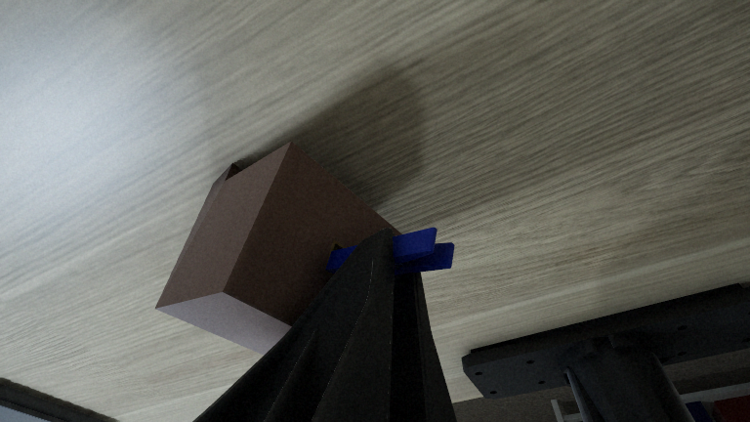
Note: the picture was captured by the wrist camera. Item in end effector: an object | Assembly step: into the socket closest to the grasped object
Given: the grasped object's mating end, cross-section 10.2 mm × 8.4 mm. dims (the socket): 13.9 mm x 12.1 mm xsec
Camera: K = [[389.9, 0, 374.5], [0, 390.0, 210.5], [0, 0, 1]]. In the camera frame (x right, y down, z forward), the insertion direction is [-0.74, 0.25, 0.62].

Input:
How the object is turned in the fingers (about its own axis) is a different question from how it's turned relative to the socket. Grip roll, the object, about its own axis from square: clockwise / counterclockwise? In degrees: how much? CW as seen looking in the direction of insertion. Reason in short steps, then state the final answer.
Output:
Across its leading end, its midline runs from (333, 276) to (339, 256)
Square in the fingers, that would run from (333, 276) to (340, 257)
So it's rolled about 1° counterclockwise
=> 1° counterclockwise
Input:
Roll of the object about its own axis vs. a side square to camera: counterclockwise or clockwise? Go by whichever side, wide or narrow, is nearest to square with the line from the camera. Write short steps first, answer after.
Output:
Across its leading end, its midline runs from (333, 276) to (339, 256)
Square to the camera, that would run from (338, 277) to (335, 255)
So it's rolled about 35° clockwise
=> Clockwise
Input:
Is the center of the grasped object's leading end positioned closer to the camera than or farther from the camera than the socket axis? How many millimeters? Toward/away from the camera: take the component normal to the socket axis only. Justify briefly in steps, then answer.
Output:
Leading end at (336, 266), socket at (344, 265)
Gap along the axis ≈ 2.9 mm
Pushed straight in, it lands at (331, 267)
Its miss has a component of 13.1 px closer to the camera
Scale that way ≈ 1.98 px/mm
Offset = 13.1 / 1.98 = 6.6 mm
=> 6.6 mm closer
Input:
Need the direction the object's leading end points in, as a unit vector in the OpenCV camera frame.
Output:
[-0.73, 0.21, 0.65]
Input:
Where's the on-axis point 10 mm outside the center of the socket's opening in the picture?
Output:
(363, 260)
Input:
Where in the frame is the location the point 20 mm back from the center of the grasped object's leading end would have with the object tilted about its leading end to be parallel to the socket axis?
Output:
(378, 256)
